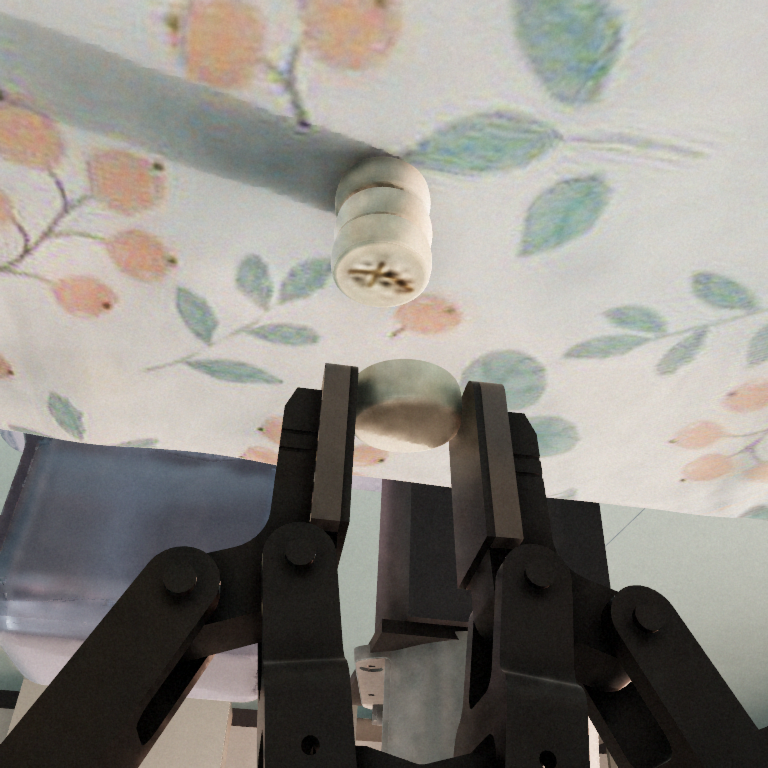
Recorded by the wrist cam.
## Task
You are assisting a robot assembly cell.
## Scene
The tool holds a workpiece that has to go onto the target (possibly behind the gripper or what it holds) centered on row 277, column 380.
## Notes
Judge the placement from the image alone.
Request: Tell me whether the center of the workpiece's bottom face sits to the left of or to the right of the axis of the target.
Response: Right
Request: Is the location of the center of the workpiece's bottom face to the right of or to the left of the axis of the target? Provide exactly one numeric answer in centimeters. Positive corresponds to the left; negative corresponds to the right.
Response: -0.67
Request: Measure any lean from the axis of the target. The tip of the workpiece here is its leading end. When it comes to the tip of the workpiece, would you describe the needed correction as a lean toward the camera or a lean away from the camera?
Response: Away
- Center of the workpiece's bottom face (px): (404, 387)
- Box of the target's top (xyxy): [331, 241, 429, 309]
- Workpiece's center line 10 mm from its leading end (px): (404, 427)
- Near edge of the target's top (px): (381, 241)
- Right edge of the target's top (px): (430, 279)
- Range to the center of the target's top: 18.8 cm
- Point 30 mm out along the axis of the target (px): (374, 377)
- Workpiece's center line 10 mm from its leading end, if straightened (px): (403, 426)
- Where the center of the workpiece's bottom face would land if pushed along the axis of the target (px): (408, 279)
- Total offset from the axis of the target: 0.67 cm
